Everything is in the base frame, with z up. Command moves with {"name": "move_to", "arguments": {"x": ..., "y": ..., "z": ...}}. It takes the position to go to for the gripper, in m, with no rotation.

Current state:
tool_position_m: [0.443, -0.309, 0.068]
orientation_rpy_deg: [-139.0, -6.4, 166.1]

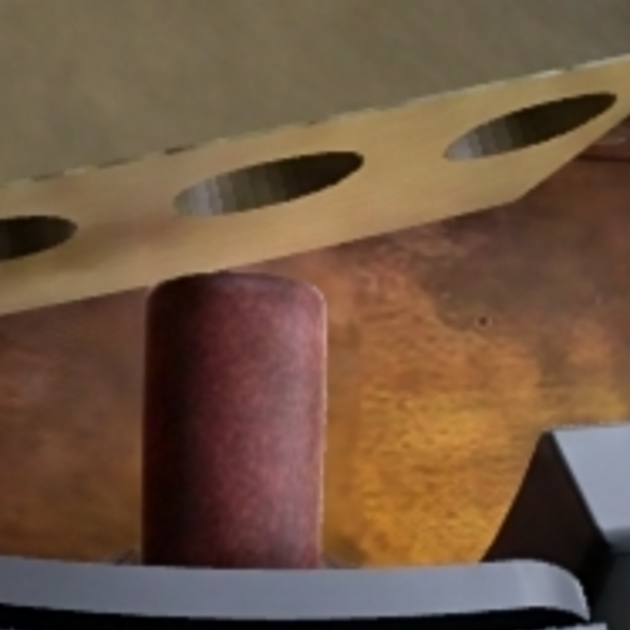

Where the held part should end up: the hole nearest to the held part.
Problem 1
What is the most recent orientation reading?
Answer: [-139.0, -6.4, 166.1]
